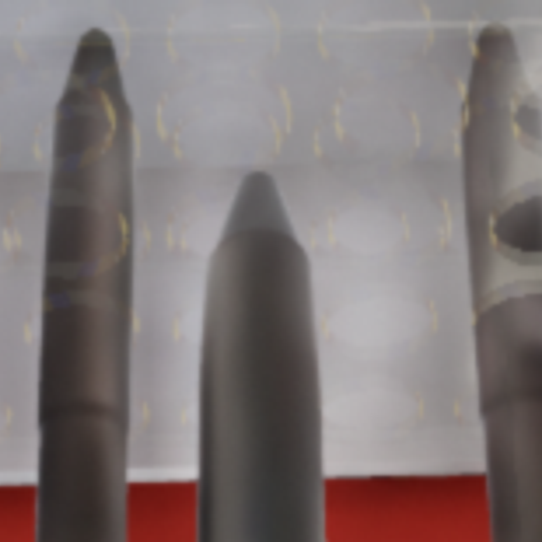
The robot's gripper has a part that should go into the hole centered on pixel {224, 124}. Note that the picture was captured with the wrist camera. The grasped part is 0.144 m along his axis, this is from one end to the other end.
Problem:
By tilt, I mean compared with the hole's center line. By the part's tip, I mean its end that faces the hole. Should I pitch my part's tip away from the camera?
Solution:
No.
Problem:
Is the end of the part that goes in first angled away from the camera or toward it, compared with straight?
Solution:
away
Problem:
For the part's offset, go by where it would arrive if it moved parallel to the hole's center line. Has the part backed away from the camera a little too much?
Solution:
Yes
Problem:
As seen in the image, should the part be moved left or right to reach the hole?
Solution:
Left
